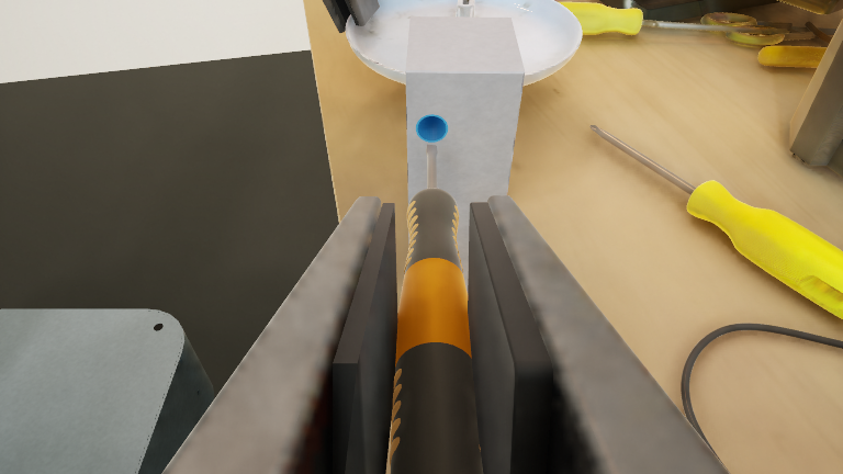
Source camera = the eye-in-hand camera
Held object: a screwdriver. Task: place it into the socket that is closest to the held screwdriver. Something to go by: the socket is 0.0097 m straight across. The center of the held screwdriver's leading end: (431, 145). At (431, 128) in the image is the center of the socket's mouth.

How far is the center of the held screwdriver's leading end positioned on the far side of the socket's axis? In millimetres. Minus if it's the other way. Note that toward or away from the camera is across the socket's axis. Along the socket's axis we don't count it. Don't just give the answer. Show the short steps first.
Leading end at (431, 145), socket at (431, 128)
Gap along the axis ≈ 13.1 mm
Pushed straight in, it lands at (431, 123)
Its miss has a component of 5.0 px nearer to the camera
Scale that way ≈ 2.55 px/mm
Offset = 5.0 / 2.55 = 2.0 mm
So: -2.0
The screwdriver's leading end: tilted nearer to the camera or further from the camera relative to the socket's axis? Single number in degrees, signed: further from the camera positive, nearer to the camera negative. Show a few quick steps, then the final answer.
If it were straight, the screwdriver would be seen about 34° from end-on
It's seen about 23° from end-on
Its rear end leans 34 - 23 = 11° nearer to the camera, so its leading end points further from the camera
So: 11
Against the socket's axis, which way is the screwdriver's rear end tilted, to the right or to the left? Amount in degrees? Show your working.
Leading end at (431, 145)
50 mm back along its center line: (433, 226)
If it were straight, that would be at (430, 258)
The difference has a component of 2.6 px to the right
At about 4.04 px/mm, that's 2.6 / 4.04 = 0.6 mm
Its rear end leans asin(0.6 / 50) = 1° that way, so its leading end points to the left
So: 1 degree right
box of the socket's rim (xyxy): [417, 116, 446, 140]
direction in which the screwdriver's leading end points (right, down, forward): [0.01, -0.53, 0.85]
